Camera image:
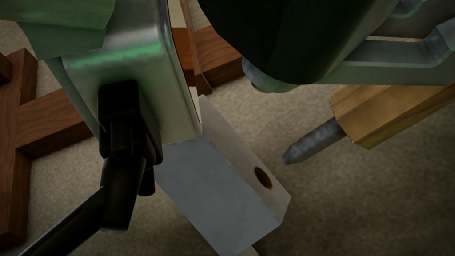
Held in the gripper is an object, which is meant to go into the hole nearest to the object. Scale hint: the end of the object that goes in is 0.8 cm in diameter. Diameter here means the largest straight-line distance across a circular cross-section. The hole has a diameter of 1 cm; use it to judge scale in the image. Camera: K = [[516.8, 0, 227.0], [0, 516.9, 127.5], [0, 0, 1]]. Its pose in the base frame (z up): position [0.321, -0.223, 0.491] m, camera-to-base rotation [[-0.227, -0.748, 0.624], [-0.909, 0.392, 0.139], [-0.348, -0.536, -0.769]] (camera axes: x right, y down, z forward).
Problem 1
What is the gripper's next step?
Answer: Tilt the object's tail end 4 degrees up in the image and 11 degrees away from the camera, pivoting on its leading end. Move the object 5.7 mm away from the camera. Then guide it straight in.
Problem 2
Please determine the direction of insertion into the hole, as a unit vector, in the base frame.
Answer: [-0.05, 0.93, -0.35]
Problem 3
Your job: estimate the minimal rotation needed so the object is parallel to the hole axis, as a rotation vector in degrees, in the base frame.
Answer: [6, 4, 9]
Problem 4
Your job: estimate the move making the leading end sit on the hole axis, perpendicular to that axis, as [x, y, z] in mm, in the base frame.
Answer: [3.1, -1.5, -4.5]
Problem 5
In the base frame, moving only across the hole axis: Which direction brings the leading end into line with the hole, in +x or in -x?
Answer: +x
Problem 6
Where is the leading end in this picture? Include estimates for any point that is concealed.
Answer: (284, 160)
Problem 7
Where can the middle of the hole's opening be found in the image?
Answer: (263, 177)
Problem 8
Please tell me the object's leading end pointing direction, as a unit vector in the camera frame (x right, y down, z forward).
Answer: [-0.68, 0.49, 0.54]
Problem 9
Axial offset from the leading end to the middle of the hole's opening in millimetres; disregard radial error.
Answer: 13.2 mm
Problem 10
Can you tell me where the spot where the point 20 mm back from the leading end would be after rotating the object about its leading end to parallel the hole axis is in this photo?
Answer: (327, 128)
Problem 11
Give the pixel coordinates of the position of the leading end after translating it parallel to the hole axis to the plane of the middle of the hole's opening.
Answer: (258, 180)
